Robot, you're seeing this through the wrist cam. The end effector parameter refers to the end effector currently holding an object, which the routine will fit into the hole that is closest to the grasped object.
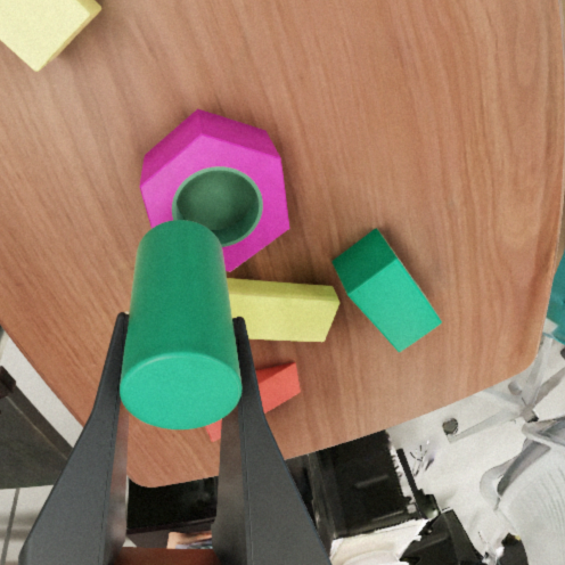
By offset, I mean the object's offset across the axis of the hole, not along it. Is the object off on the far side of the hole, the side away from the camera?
Yes
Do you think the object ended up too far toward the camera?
No
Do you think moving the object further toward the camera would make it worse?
No
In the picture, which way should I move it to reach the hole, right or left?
right
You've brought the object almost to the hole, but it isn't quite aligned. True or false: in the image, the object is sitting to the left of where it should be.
True
